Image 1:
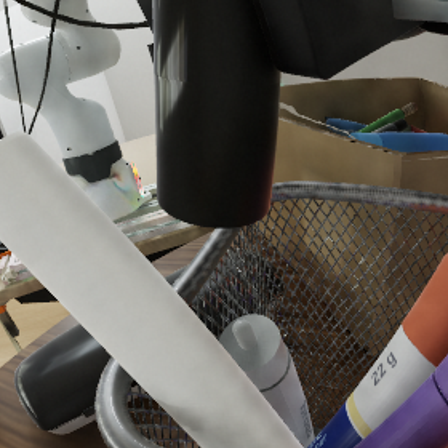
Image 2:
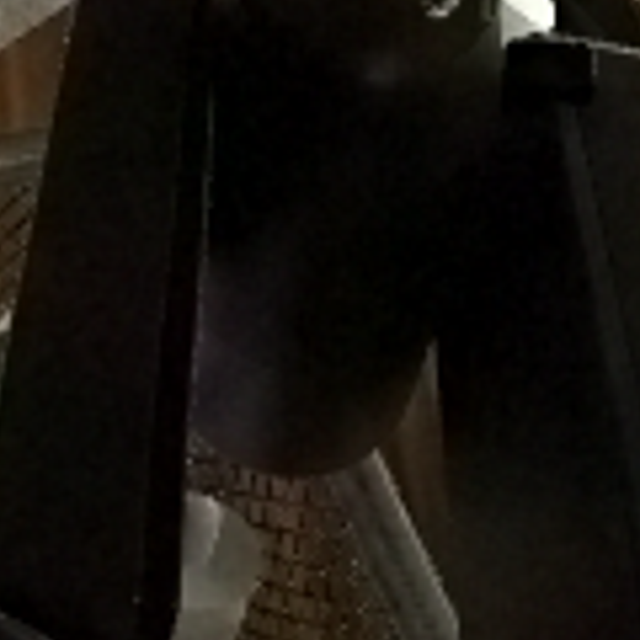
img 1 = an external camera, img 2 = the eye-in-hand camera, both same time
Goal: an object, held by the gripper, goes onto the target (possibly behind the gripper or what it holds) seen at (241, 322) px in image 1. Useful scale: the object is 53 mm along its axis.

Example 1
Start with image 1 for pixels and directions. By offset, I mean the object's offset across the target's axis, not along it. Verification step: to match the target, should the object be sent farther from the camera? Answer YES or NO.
YES
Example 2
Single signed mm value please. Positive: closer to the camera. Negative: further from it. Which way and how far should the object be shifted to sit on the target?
-1.3
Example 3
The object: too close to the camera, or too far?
Too close
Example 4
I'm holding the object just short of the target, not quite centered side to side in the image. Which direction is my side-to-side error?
Leftward.
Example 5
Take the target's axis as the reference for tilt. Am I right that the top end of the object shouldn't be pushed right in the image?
Yes
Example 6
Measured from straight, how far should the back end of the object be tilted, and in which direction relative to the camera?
6°, away from the camera
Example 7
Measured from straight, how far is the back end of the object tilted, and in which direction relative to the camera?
6°, toward the camera
